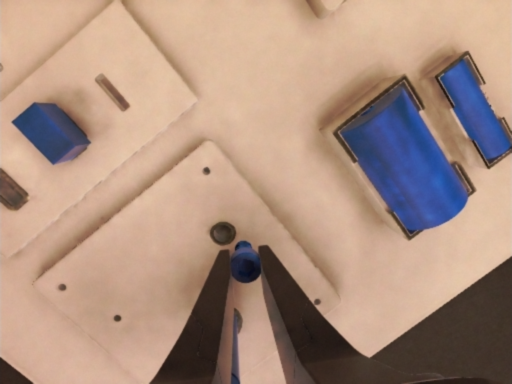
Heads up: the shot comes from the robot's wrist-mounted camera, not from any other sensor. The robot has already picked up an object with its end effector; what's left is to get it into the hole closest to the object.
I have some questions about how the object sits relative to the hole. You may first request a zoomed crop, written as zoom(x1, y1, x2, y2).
zoom(190, 190, 290, 290)
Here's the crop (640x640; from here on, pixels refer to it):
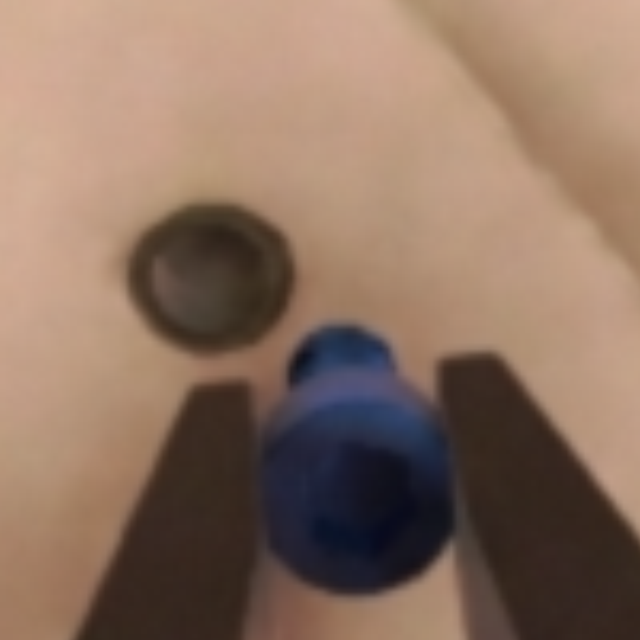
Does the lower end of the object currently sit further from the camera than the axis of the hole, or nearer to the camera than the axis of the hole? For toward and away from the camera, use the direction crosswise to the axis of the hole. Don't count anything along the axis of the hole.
further
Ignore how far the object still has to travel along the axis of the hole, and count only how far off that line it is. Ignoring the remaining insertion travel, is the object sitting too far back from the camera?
Yes.
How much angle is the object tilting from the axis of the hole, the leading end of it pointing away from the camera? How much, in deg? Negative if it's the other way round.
7.7
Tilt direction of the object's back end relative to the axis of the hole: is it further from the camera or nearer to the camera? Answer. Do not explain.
nearer
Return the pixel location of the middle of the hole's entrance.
(211, 280)
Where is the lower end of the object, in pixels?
(342, 374)
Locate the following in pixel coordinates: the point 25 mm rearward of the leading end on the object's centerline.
(358, 482)
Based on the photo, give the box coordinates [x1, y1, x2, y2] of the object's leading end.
[287, 321, 395, 427]
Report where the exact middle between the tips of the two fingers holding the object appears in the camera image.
(337, 422)
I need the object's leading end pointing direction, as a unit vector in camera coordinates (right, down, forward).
[-0.08, -0.10, 0.99]
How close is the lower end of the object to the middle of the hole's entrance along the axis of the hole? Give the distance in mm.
3 mm
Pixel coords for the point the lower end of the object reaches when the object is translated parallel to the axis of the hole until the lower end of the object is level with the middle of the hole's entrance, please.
(339, 356)
